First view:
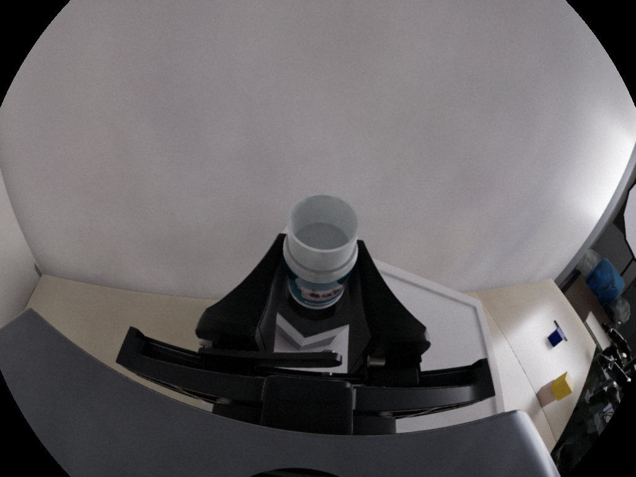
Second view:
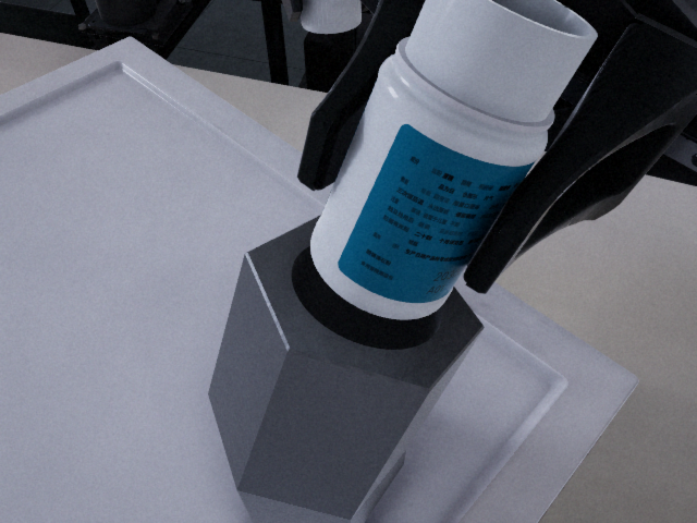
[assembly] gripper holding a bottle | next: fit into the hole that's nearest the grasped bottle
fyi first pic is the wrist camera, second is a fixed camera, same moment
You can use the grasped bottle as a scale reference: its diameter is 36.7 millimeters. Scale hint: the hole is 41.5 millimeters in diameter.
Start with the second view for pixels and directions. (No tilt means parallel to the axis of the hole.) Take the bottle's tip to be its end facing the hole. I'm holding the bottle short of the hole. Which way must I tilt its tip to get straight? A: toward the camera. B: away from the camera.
A
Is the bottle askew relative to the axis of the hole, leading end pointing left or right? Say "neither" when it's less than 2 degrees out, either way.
Left
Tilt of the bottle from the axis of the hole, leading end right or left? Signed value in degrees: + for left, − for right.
3
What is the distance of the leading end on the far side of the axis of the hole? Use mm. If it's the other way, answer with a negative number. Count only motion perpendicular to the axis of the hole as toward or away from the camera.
-2.5
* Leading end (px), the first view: (316, 283)
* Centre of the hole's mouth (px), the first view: (315, 291)
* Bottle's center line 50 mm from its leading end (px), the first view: (321, 243)
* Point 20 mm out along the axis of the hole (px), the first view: (318, 280)
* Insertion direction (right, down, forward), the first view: [-0.11, 0.52, 0.85]
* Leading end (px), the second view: (377, 268)
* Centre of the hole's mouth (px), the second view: (368, 289)
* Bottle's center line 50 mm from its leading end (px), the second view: (471, 88)
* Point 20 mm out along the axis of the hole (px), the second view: (394, 229)
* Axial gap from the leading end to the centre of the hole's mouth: 9.2 mm
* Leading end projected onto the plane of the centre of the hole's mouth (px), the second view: (365, 294)
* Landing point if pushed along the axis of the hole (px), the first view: (315, 288)
